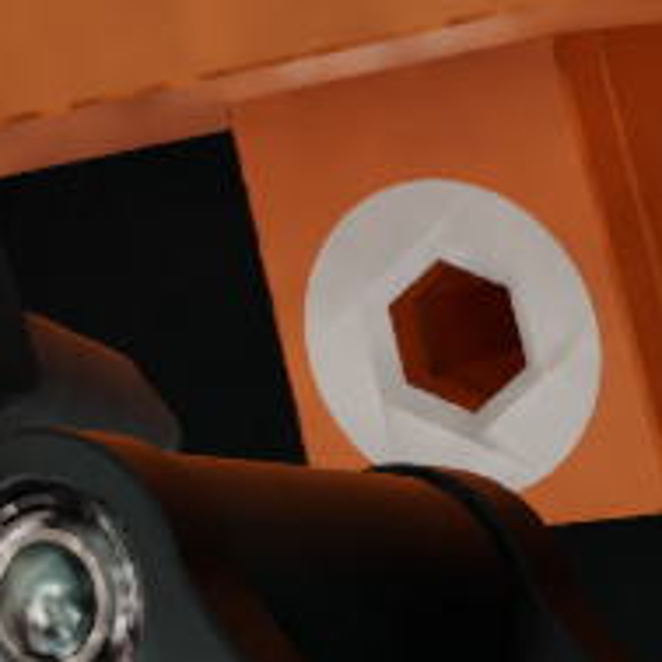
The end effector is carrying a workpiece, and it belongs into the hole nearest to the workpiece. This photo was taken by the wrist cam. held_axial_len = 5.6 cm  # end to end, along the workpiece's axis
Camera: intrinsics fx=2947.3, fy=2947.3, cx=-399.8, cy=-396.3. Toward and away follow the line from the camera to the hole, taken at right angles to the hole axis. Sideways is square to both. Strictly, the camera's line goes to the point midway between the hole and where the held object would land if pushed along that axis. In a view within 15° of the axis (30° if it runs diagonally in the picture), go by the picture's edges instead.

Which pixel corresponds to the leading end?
(161, 443)
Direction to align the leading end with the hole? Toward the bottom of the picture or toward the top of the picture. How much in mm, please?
0.9 mm up
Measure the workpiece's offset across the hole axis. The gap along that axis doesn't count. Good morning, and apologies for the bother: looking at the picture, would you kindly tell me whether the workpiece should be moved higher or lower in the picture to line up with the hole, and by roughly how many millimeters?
Higher, by 0.9 mm
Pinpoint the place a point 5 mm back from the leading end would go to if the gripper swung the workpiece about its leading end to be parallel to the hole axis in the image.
(95, 462)
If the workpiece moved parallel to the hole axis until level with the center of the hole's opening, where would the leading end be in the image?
(484, 348)
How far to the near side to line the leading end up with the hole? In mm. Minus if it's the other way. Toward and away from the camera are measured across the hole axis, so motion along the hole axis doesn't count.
-1.6
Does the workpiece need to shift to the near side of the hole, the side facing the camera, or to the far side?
far
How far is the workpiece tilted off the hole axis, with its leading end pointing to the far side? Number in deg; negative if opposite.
-3
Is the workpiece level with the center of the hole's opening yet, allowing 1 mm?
no
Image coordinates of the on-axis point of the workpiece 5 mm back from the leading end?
(79, 406)
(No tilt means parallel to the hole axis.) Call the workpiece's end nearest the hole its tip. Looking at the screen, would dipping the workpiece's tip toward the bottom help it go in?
No
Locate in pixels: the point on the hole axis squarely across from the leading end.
(120, 430)
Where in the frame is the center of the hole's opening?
(447, 339)
